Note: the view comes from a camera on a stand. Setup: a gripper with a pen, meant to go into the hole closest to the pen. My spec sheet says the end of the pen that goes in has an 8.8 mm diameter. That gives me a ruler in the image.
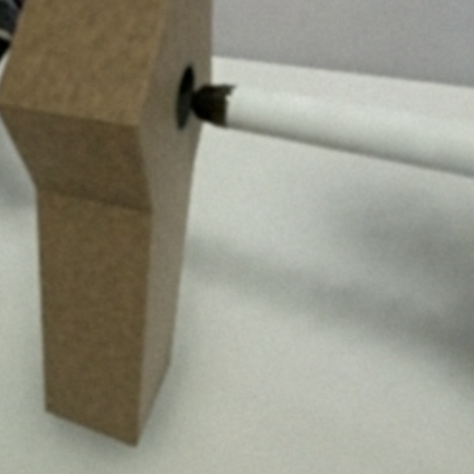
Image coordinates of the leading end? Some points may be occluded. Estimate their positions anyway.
[192, 100]
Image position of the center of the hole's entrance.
[185, 98]
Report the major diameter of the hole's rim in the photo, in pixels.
65
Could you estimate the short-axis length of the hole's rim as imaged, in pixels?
16
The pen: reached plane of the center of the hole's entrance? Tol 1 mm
yes
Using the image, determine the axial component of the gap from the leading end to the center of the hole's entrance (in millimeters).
0.4
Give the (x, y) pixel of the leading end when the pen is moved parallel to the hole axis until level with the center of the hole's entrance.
[190, 100]
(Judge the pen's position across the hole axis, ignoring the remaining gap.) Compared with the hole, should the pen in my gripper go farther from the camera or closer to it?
It should go closer to the camera.
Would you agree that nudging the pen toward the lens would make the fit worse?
No
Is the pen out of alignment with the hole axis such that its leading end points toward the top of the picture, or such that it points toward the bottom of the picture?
up
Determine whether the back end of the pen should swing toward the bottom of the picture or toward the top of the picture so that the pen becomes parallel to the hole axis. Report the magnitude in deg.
2° up
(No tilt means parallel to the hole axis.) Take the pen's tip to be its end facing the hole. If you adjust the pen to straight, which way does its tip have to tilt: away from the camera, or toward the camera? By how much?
Toward the camera, 10 degrees
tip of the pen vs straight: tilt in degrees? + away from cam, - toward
+10°
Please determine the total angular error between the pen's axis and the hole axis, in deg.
10
